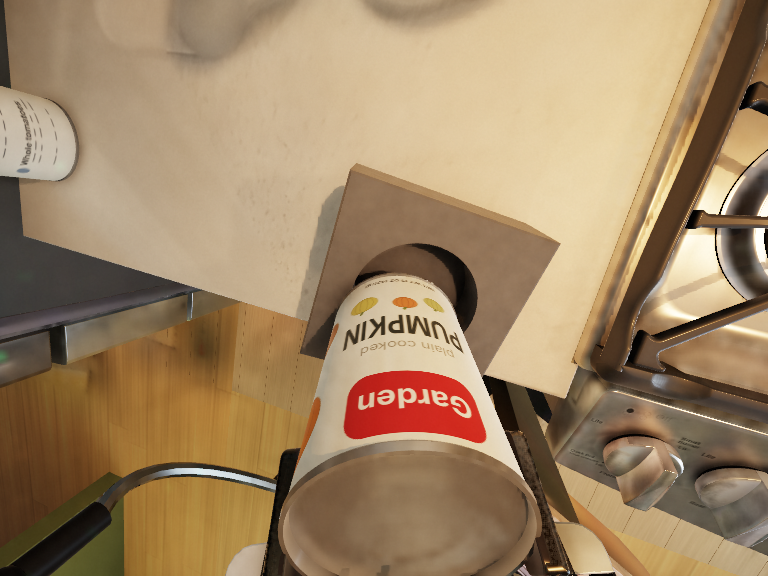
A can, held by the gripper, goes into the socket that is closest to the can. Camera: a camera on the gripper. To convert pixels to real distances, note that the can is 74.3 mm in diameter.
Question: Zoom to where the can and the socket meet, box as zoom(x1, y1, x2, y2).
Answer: zoom(250, 110, 670, 530)
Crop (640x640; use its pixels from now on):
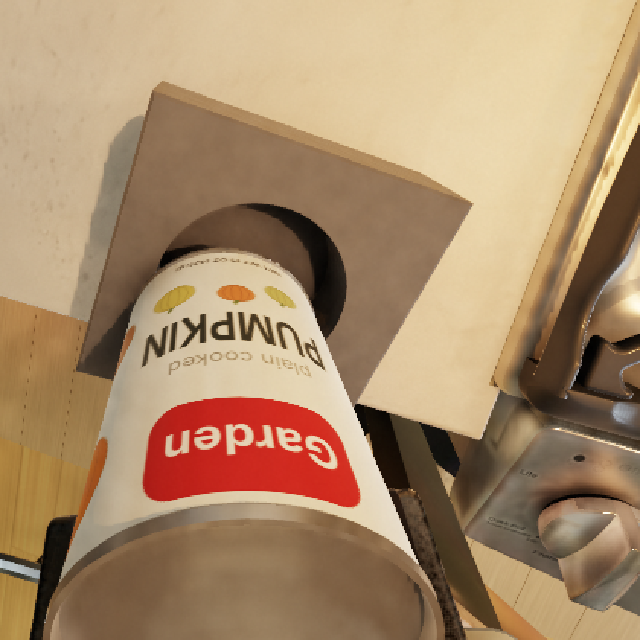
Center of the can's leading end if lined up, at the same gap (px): (250, 299)
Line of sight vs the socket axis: 28°
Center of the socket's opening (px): (249, 296)
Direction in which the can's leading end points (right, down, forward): [0.00, -0.42, 0.91]
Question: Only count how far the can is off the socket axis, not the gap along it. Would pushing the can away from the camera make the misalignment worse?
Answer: Yes
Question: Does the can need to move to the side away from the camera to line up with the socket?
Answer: No
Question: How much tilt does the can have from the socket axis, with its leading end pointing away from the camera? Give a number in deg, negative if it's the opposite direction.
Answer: 0
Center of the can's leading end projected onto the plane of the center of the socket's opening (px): (221, 330)
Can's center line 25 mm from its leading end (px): (223, 372)
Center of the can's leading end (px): (221, 334)
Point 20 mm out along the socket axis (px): (255, 322)
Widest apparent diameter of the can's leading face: 187 px
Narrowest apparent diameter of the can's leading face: 160 px
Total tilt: 0°
